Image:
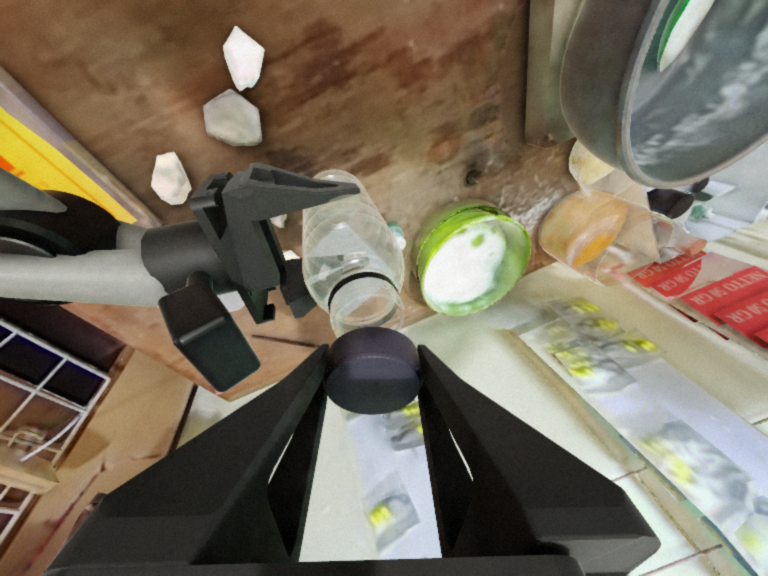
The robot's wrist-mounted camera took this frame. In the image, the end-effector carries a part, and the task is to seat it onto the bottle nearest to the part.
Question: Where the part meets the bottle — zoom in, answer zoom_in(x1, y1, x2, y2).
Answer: zoom_in(270, 240, 460, 430)
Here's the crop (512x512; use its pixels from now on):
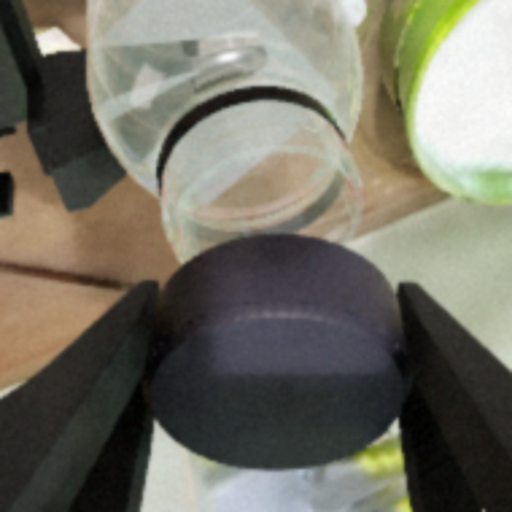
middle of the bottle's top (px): (269, 223)
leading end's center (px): (278, 323)
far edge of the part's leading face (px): (296, 396)
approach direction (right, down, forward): [-0.23, -0.59, 0.77]
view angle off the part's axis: 50°
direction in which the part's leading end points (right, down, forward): [-0.03, -0.57, 0.82]
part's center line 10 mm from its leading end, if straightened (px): (291, 378)
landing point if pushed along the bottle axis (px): (253, 224)

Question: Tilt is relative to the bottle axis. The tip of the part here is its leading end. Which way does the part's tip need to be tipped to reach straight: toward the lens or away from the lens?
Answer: Toward the lens, by 5°.

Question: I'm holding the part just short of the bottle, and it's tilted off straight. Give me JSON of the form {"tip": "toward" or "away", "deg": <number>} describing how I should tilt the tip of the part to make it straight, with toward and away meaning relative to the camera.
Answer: {"tip": "toward", "deg": 5}

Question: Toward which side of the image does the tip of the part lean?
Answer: Right

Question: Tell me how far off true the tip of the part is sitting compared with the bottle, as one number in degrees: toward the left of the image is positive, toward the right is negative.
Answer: -11°

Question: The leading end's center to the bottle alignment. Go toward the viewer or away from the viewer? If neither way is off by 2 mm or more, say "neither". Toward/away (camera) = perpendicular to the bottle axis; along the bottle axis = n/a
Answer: neither

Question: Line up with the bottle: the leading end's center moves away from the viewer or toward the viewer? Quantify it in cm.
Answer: 0.09 cm away
